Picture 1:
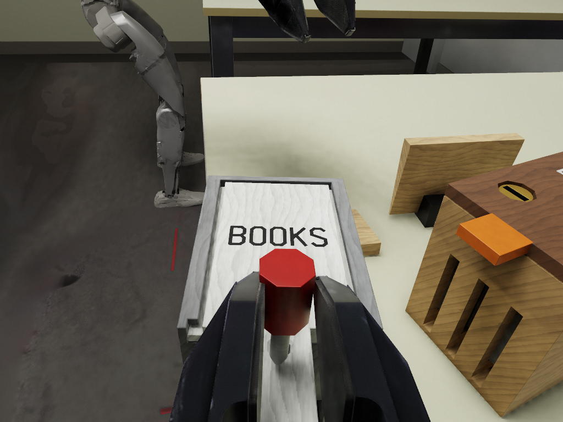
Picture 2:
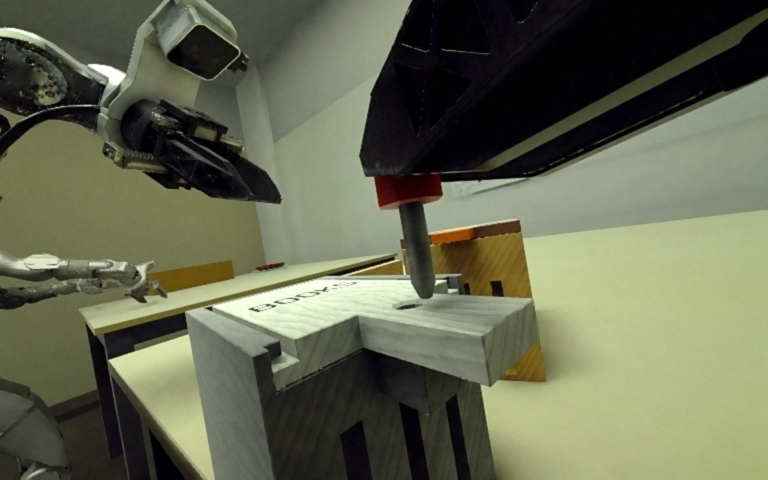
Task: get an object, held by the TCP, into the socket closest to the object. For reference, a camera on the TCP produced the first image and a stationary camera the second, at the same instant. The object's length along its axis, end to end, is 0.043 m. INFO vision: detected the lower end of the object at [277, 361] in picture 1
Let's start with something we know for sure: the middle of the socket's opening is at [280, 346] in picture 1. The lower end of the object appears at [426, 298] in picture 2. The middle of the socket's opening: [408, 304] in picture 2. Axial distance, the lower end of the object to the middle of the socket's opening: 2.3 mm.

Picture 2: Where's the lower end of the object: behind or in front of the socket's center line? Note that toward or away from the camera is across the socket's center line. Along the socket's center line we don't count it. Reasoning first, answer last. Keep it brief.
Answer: Picture 2: bottom at [426, 298], socket at [408, 304]
Picture 1: bottom at [277, 361], socket at [280, 346]
Let g be the gap along the axis, d the offset away from picture 2's camera, and s the offset to the right in picture 2
s ≈ 4.5 mm
In picture 2 it looks 0.8 mm out along the axis: 0.97 g + 0.24 d - 0.01 s = 0.8
In picture 1 it looks -0.4 mm across the axis (right is positive): 0.66 d + 0.75 s = -0.4
Solving: g = 2.3 mm, d = -5.7 mm
Answer: in front

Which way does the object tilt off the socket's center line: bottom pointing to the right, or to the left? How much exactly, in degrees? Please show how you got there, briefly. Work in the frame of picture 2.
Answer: Bottom at [426, 298]
20 mm back along its center line: [412, 215]
If it were straight, that would be at [412, 215]
The difference has a component of 0.1 px to the right
At about 4.19 px/mm, that's 0.1 / 4.19 = 0.0 mm
Its upper end leans asin(0.0 / 20) = 0° that way
Answer: 0°

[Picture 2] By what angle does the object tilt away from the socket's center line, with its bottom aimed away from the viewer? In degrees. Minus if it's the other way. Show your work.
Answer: If it were straight, the object would be seen about 77° from end-on
It's seen about 78° from end-on
Its upper end leans 78 - 77 = 1° away from the viewer, so its bottom points toward the viewer
Answer: -1
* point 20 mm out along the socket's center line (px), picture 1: [283, 308]
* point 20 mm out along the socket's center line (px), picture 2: [396, 228]
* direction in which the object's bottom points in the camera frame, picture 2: [0.17, 0.99, -0.02]
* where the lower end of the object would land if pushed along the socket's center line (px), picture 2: [427, 307]
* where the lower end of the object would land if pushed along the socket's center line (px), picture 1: [277, 365]

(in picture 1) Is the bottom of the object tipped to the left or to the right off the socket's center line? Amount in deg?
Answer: 1° left
